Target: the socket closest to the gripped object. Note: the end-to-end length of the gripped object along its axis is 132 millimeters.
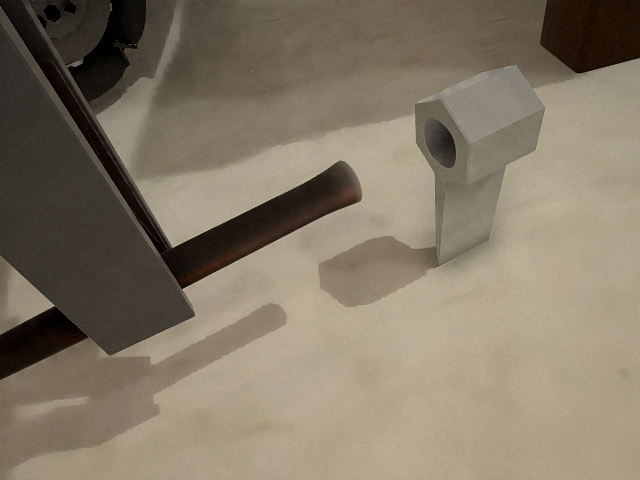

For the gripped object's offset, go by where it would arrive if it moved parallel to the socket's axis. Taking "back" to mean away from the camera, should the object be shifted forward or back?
forward
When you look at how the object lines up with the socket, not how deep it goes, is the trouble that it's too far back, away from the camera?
Yes
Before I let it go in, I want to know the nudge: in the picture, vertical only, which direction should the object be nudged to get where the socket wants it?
Down
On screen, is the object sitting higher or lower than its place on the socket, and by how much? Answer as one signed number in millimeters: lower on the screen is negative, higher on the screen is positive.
+1.2 mm
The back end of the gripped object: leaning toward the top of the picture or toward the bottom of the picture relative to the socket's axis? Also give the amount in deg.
down, 1 deg
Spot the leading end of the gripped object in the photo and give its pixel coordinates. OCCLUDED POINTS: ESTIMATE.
(353, 179)
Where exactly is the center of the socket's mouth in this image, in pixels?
(439, 143)
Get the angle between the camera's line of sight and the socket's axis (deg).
62 deg
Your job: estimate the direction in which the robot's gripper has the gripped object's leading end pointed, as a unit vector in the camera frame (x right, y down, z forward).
[0.88, -0.46, 0.16]
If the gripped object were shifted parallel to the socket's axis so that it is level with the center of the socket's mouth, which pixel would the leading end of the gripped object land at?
(435, 140)
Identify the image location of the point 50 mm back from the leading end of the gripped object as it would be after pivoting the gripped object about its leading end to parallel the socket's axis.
(172, 265)
